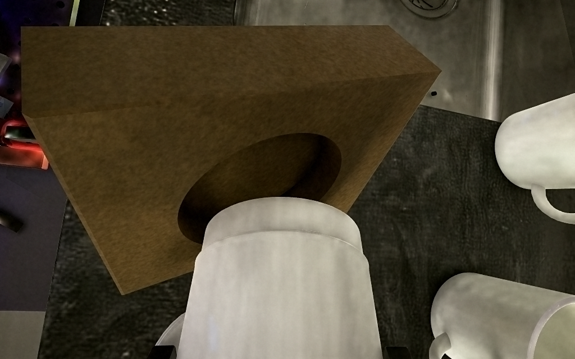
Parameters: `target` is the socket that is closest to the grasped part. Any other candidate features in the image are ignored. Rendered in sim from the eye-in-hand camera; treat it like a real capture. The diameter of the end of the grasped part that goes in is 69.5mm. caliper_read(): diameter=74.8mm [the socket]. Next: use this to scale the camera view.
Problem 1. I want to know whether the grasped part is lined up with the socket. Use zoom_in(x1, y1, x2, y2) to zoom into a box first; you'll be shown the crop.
zoom_in(70, 29, 400, 359)
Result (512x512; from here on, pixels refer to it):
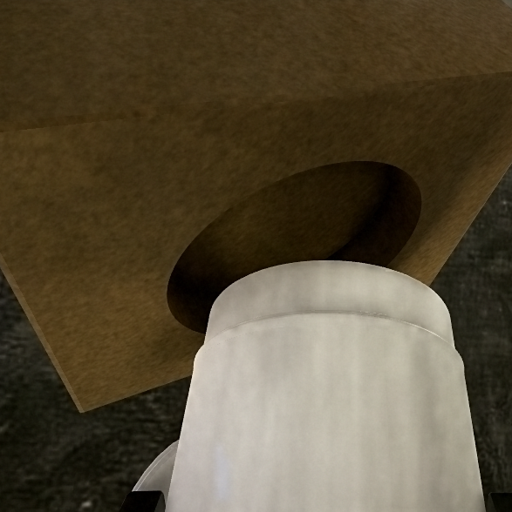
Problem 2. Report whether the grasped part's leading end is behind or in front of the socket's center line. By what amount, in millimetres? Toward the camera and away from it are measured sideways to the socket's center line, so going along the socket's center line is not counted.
11.5 mm behind
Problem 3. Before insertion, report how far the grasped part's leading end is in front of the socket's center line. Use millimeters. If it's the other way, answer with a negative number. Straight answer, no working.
-11.5
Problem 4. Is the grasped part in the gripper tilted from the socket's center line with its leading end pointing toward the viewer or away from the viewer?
away
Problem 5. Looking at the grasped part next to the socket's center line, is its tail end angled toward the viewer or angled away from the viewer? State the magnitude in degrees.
10° toward
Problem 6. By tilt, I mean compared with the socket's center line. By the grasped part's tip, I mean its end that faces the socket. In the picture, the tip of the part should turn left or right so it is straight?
left
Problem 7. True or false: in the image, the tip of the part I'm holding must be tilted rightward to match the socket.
False
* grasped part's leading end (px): [330, 323]
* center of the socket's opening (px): [304, 261]
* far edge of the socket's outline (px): [327, 307]
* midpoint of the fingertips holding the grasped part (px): [326, 493]
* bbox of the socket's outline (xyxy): [166, 161, 421, 336]
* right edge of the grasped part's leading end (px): [448, 311]
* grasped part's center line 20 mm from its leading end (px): [328, 393]
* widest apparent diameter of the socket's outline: 277 px
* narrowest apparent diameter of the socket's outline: 136 px
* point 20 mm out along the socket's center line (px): [335, 321]
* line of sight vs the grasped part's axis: 63°
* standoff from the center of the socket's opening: 15.3 mm
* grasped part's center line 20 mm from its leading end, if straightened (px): [362, 387]
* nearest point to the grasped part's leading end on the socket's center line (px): [328, 306]
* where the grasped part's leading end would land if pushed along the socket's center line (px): [308, 280]
